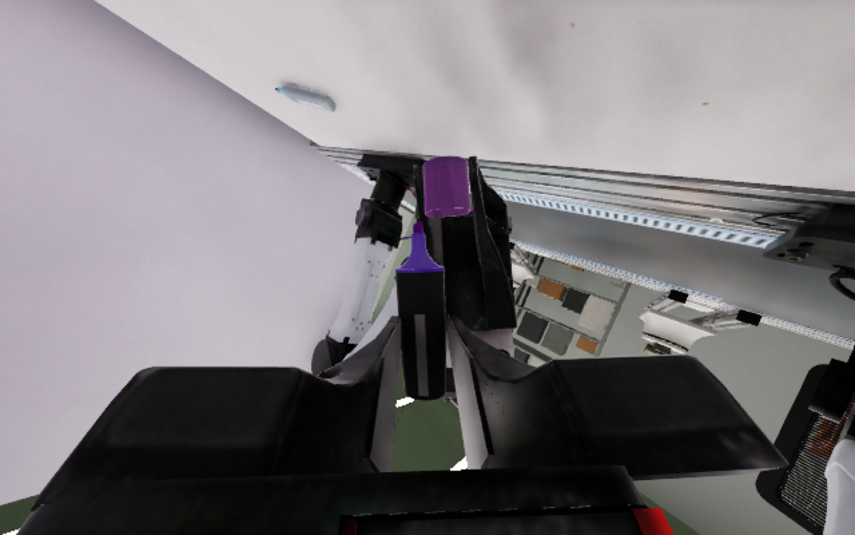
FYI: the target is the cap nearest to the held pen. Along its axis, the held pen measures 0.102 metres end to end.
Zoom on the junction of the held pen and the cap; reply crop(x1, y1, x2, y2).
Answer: crop(350, 160, 530, 340)
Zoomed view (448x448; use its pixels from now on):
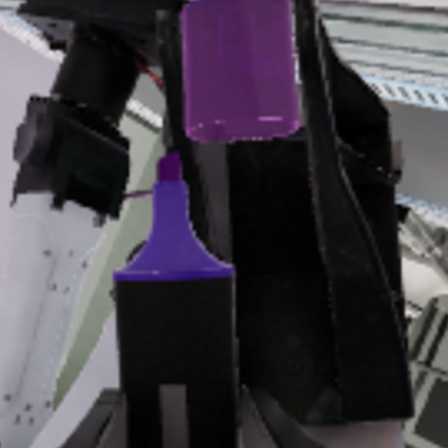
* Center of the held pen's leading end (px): (168, 152)
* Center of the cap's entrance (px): (242, 130)
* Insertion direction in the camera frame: [-0.05, -0.99, 0.09]
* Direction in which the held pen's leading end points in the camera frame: [-0.04, -1.00, -0.08]
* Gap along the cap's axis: 6.2 mm
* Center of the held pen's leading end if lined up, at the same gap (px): (244, 156)
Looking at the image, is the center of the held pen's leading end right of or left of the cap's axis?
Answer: Left
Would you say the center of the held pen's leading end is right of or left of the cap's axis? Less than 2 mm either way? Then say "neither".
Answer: Left
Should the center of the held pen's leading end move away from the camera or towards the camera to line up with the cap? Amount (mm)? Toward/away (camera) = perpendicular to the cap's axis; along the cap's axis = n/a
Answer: Can't tell exactly from this view: somewhere between 2.0 mm towards and 9.0 mm away. I'd look again from closer, or from another side.
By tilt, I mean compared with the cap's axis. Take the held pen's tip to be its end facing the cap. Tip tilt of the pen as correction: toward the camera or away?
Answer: As correction, the tip should be tilted 10° away from the camera.
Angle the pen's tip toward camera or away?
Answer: away
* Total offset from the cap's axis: 18.8 mm
